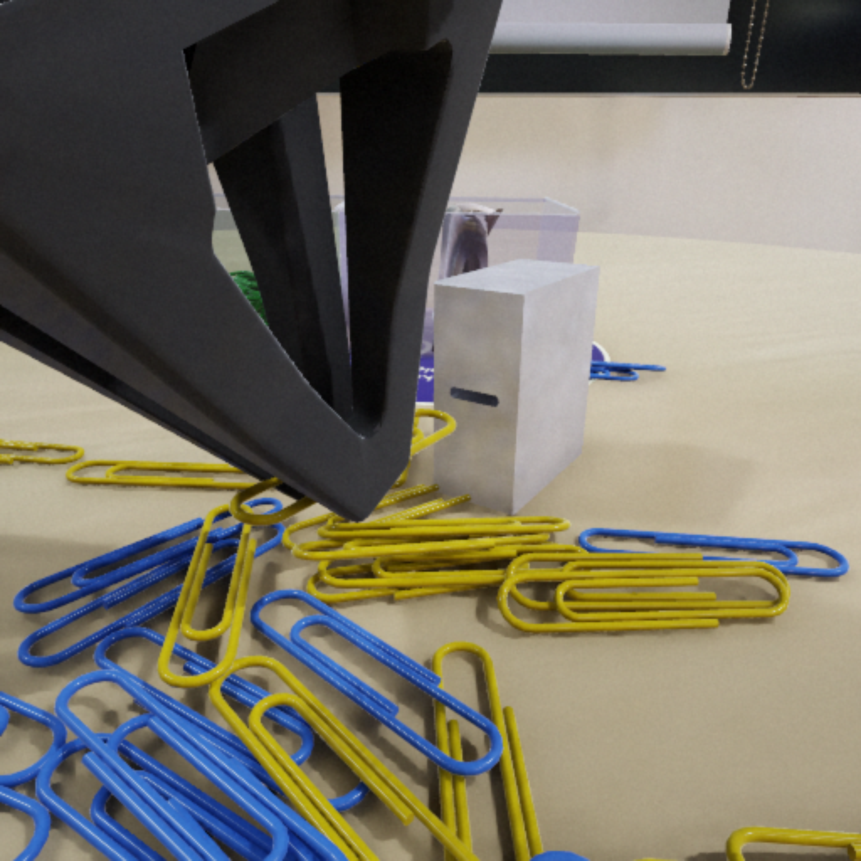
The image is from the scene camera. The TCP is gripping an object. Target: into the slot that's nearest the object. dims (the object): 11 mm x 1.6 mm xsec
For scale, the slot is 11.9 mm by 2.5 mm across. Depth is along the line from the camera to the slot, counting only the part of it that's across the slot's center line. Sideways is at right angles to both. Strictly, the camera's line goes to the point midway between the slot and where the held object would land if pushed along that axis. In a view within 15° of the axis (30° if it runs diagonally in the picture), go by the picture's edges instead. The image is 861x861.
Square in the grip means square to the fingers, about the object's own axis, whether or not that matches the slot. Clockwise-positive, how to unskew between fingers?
-5°
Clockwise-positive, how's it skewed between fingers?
+5°
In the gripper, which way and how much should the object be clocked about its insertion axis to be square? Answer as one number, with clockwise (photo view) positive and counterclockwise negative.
-5°
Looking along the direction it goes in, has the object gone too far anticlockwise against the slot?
No
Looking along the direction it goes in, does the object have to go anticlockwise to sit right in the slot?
Yes
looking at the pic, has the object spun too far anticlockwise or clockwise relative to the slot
clockwise
